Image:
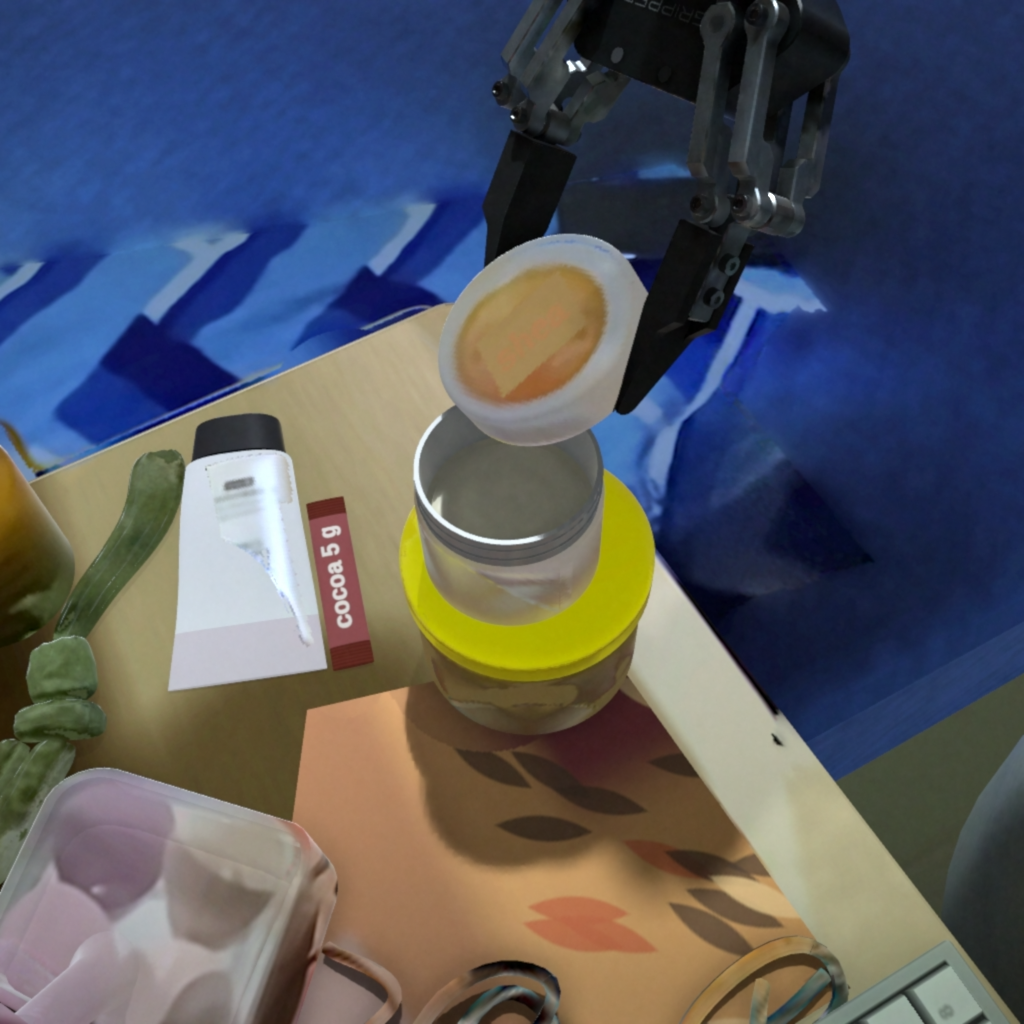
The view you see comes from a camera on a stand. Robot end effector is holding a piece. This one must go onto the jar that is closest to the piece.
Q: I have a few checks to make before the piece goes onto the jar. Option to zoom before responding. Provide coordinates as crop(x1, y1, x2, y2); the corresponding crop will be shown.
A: crop(300, 180, 780, 660)
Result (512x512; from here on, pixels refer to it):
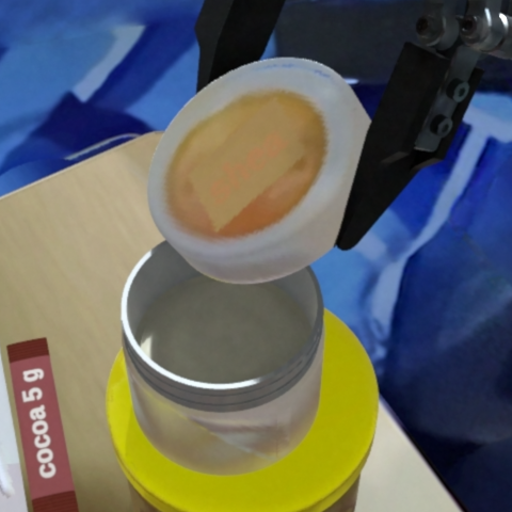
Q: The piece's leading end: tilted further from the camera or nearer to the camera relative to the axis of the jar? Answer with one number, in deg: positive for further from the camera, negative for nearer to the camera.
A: 5
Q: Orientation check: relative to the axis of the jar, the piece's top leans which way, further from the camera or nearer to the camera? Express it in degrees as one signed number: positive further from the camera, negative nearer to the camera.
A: -5
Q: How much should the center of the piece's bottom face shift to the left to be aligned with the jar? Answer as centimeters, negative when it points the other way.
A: 1.56
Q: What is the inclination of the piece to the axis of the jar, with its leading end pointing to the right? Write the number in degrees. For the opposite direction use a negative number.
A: 25
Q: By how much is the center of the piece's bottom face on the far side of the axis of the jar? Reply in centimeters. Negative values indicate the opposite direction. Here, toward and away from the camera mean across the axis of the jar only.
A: 2.58
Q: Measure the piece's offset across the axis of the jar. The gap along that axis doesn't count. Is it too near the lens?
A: No
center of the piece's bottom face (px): (271, 182)
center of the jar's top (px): (221, 303)
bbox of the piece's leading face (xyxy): [171, 87, 380, 284]
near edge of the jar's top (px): (221, 389)
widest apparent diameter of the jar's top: 201 px
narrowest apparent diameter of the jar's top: 163 px
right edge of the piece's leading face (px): (379, 149)
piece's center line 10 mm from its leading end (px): (256, 164)
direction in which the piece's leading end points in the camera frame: [0.45, 0.42, 0.79]
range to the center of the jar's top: 36.0 cm
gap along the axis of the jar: 2.54 cm
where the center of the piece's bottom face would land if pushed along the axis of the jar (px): (270, 236)
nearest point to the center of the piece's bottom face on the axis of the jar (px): (219, 251)
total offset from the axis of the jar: 3.01 cm
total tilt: 26°
